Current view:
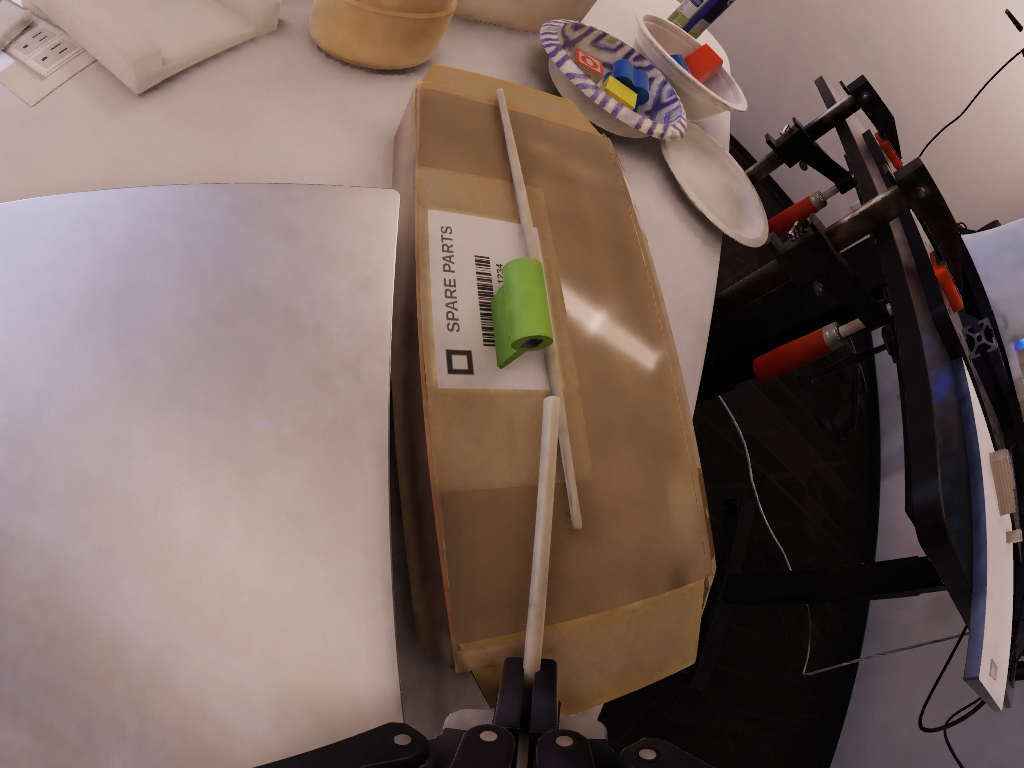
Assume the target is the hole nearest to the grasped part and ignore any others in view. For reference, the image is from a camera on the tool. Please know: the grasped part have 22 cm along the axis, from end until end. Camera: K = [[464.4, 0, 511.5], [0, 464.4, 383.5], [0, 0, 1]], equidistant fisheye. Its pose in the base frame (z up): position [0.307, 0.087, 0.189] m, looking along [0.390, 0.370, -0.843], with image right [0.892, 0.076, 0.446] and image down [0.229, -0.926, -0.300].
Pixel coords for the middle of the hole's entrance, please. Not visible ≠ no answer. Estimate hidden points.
[532, 343]
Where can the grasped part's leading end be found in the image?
[551, 397]
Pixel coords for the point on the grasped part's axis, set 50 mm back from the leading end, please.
[541, 566]
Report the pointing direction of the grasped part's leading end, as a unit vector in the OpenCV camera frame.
[0.07, -0.96, 0.26]
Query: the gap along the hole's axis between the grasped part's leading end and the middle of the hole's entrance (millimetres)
19.1 mm
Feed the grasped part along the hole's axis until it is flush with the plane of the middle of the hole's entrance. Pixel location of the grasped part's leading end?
[543, 339]
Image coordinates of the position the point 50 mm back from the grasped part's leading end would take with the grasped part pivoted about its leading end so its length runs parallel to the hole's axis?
[572, 565]
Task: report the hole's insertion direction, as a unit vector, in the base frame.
[-0.20, 0.98, 0.00]
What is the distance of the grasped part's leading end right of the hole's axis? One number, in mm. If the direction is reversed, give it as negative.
3.9
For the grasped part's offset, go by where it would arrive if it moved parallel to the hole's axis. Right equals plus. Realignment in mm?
-3.9 mm
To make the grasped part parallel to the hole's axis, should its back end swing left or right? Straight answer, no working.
right
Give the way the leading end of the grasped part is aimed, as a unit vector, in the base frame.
[-0.06, 0.99, 0.10]
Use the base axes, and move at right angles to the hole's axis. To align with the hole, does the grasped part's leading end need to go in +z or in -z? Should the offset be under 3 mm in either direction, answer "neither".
-z
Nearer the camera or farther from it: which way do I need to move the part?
Farther from it.
